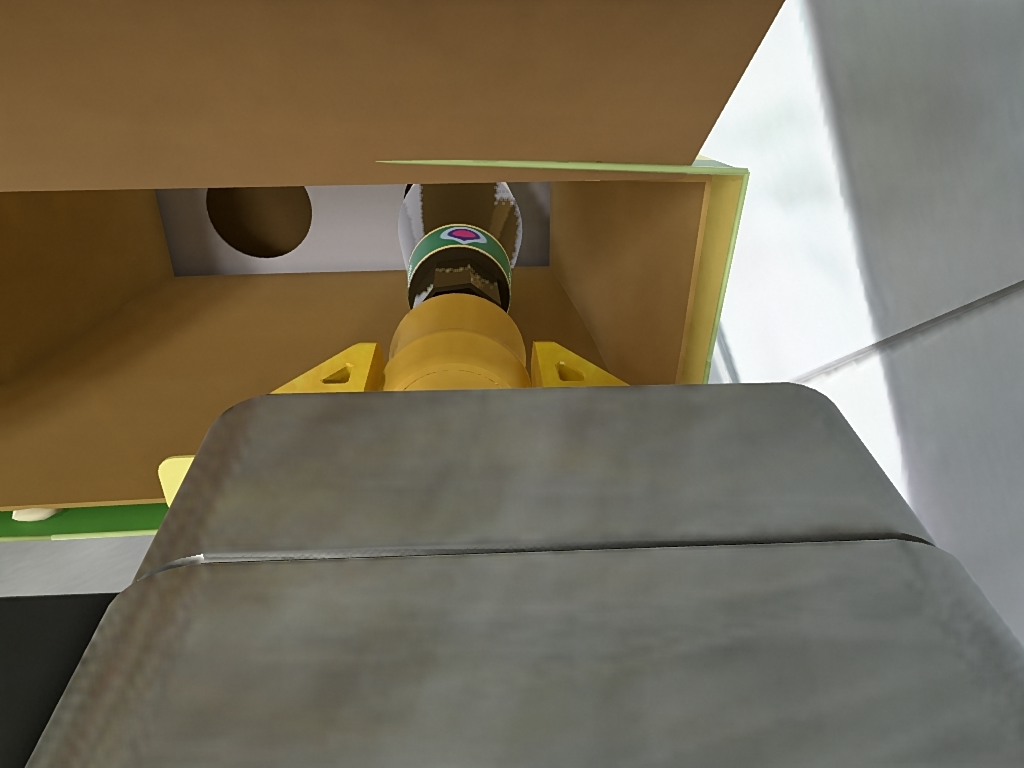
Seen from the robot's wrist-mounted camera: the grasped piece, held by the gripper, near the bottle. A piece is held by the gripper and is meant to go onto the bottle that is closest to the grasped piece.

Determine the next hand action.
Tilt the piece's tail end 3° towards the camera, pivoting on its leading end. Shift the piece 2.1 mm away from the camera. Then push it straight on.
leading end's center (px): [458, 356]
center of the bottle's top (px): [458, 328]
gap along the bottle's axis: 26.3 mm
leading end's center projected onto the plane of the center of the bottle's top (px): [459, 321]
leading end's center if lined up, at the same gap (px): [458, 363]
